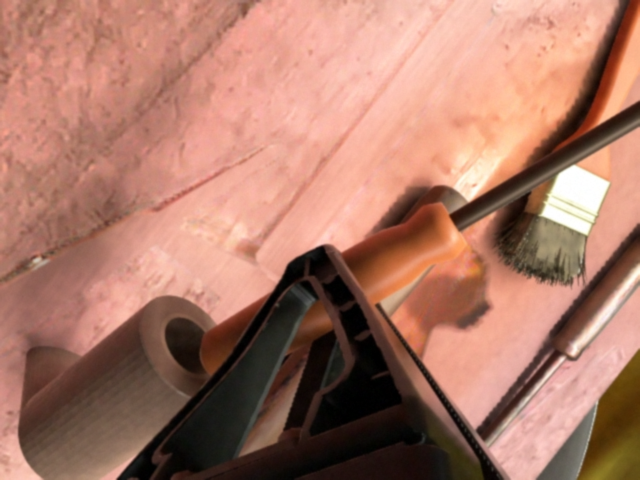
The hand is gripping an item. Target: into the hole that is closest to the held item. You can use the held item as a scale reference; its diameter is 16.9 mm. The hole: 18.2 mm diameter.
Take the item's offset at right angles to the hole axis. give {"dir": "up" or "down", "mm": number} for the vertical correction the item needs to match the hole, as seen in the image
{"dir": "up", "mm": 7.2}

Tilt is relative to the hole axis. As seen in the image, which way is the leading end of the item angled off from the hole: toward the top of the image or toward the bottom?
top

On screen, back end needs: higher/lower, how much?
Higher, 5°

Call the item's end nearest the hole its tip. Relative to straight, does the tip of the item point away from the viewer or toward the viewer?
toward

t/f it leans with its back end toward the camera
false
